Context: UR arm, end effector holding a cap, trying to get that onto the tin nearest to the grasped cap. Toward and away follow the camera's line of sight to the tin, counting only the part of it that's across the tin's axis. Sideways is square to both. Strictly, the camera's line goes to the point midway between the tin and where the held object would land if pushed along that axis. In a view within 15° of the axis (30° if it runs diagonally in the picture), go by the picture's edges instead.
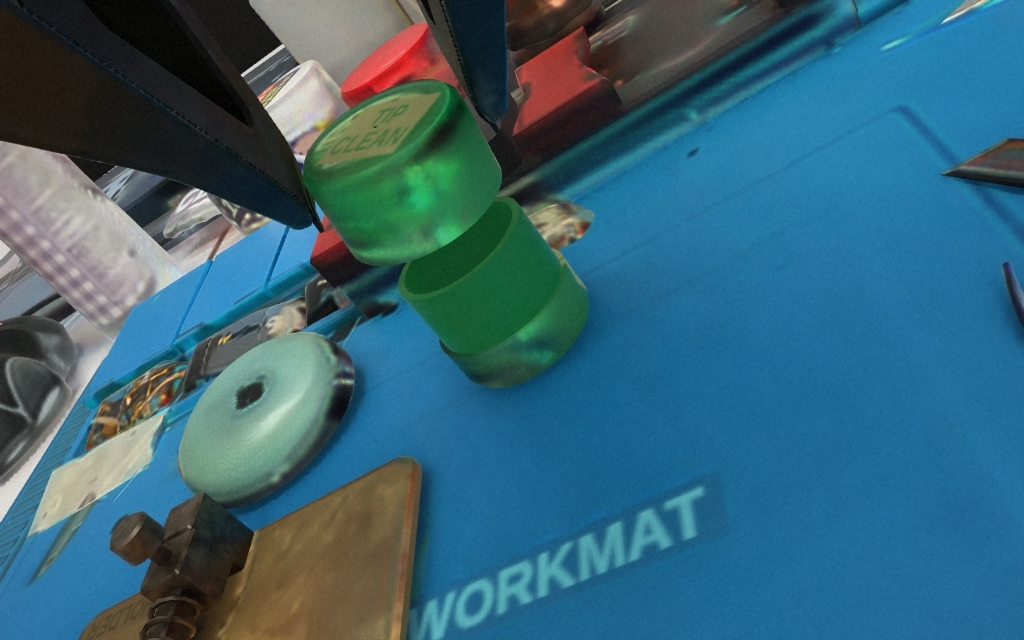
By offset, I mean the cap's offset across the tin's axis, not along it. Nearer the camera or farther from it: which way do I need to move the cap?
Nearer the camera.
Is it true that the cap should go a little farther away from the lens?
No
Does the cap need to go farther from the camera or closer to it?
Closer to the camera, by 2.1 mm.
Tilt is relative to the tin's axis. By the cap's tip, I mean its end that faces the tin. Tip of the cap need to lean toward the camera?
Yes
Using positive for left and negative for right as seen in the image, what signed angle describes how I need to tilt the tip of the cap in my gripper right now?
-7°
